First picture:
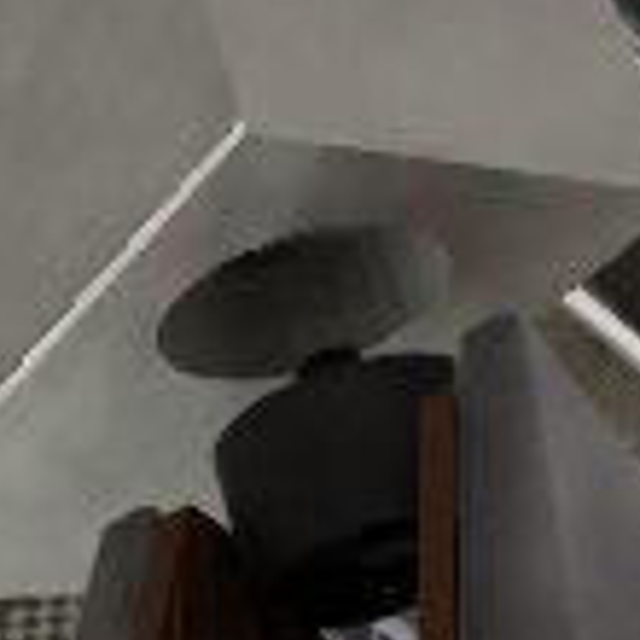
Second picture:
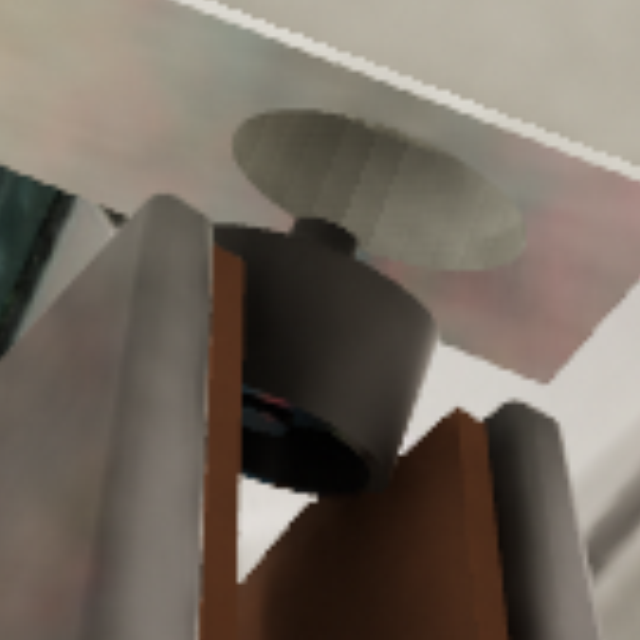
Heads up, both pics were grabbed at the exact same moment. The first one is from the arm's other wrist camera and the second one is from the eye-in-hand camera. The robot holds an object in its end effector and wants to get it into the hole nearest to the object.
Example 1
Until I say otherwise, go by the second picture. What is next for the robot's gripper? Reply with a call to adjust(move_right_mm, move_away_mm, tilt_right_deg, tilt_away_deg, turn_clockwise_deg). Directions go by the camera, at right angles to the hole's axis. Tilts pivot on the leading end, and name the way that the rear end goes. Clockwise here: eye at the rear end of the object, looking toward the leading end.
adjust(1.8, -2.0, -1, 0, 0)
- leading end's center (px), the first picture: x=328, y=363
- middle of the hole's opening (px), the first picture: x=305, y=306
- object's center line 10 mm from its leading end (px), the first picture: x=377, y=519
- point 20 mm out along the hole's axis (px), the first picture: x=405, y=635
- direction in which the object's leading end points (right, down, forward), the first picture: [-0.29, -0.80, 0.53]
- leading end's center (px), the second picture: x=325, y=234
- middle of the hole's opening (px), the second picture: x=376, y=193
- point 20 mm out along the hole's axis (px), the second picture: x=251, y=508
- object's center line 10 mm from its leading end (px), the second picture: x=267, y=388
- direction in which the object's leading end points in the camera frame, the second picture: [0.38, -0.85, 0.35]
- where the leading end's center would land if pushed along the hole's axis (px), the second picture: x=341, y=194
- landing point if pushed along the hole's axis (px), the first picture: x=316, y=323
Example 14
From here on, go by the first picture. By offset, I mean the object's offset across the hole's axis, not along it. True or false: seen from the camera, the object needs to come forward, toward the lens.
True
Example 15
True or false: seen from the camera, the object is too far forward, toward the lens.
False
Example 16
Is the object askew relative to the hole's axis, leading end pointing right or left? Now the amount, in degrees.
0°
